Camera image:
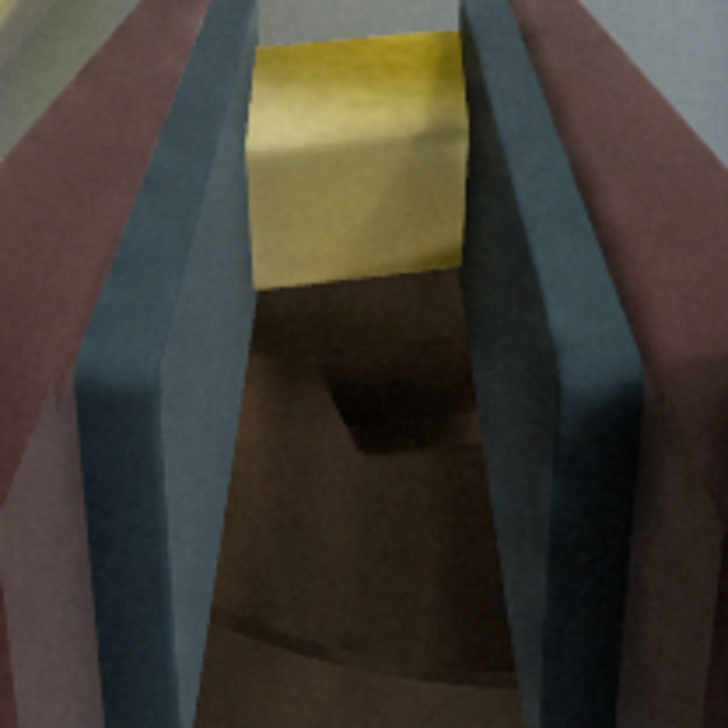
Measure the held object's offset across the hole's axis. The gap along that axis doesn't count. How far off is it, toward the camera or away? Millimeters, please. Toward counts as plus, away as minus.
-4.7 mm
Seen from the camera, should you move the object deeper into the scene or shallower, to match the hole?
Shallower
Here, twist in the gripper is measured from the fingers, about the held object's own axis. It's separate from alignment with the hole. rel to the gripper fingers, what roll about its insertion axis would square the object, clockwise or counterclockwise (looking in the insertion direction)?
clockwise
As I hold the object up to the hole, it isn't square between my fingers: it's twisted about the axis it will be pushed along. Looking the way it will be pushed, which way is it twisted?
Counterclockwise
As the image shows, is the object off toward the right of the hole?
No
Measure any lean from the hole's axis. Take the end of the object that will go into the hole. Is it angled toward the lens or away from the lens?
Away from the lens
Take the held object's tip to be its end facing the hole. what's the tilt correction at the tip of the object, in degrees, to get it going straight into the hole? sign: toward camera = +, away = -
+12°
